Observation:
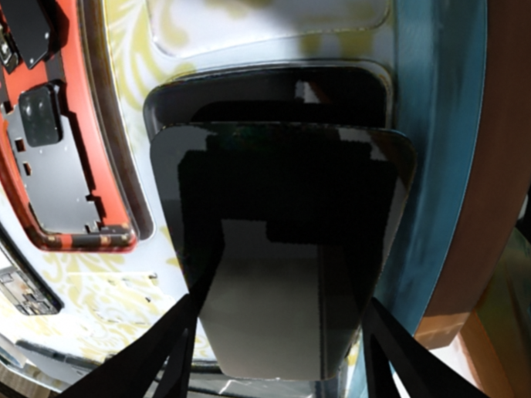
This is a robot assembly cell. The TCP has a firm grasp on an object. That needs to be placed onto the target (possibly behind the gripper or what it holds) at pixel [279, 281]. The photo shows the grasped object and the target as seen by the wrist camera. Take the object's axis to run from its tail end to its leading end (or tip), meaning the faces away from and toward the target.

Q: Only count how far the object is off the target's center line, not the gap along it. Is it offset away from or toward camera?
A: Away
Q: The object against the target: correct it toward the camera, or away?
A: toward the camera
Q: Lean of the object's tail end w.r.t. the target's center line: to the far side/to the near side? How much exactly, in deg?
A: Far side, 3°
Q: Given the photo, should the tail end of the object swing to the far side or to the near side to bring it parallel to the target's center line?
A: Near side
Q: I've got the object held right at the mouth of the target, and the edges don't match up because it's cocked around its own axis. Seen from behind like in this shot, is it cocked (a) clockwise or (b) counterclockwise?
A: a
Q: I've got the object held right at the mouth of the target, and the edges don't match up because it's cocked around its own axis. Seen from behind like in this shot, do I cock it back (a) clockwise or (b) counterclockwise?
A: b
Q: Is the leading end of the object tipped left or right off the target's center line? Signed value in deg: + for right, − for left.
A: 2
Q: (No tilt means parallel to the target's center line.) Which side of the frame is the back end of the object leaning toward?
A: Left
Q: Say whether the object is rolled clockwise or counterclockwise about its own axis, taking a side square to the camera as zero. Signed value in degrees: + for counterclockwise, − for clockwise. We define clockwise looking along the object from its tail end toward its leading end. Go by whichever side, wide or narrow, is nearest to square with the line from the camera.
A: 1
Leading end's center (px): (279, 313)
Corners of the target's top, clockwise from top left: (135, 90), (390, 67), (349, 360), (232, 365)
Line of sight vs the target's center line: 47°
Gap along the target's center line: 8.6 mm
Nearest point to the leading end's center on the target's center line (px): (279, 296)
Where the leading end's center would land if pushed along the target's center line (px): (279, 298)
